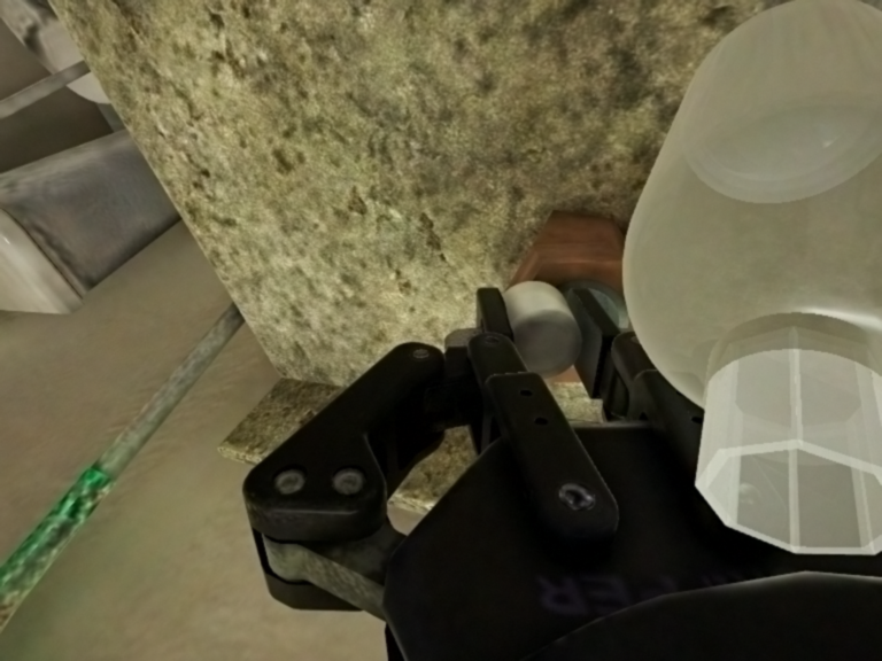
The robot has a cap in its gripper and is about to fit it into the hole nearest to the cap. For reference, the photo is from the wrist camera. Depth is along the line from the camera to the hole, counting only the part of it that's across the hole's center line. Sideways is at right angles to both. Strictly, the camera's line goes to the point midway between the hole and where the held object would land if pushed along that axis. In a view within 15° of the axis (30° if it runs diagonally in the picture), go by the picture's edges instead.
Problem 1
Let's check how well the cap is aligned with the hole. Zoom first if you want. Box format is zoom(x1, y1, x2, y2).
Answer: zoom(400, 170, 690, 460)
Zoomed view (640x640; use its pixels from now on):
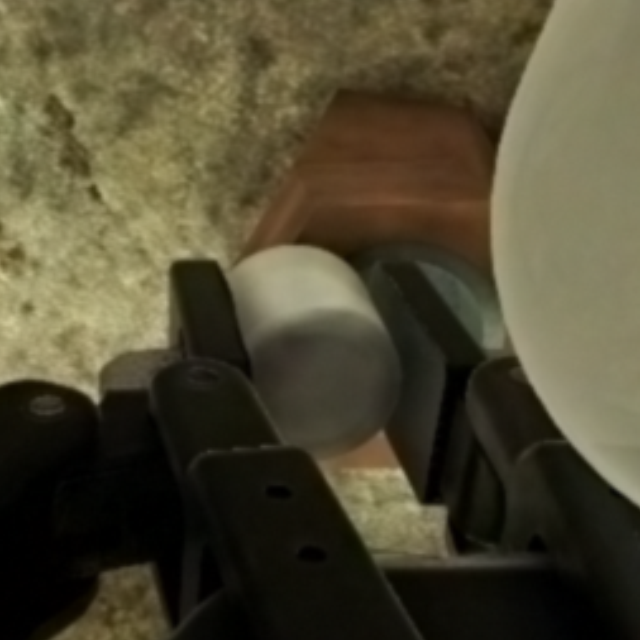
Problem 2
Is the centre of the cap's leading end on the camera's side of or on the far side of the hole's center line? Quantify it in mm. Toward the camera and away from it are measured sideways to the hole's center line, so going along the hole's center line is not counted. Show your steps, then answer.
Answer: Leading end at (287, 320), hole at (394, 343)
Gap along the axis ≈ 9.0 mm
Pushed straight in, it lands at (280, 300)
Its miss has a component of 85.4 px towards the camera
Scale that way ≈ 5.35 px/mm
Offset = 85.4 / 5.35 = 16.0 mm
Answer: Camera's side, 16.0 mm
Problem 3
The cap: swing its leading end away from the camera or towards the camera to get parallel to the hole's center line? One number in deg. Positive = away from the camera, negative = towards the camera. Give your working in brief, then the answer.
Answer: If it were straight, the cap would be seen about 23° from end-on
It's seen about 27° from end-on
Its tail end leans 27 - 23 = 4° away from the camera, so its leading end points towards the camera
Answer: 4
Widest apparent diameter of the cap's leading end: 166 px
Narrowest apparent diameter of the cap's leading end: 145 px
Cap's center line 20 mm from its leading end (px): (308, 379)
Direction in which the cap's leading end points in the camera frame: [0.01, -0.46, 0.89]
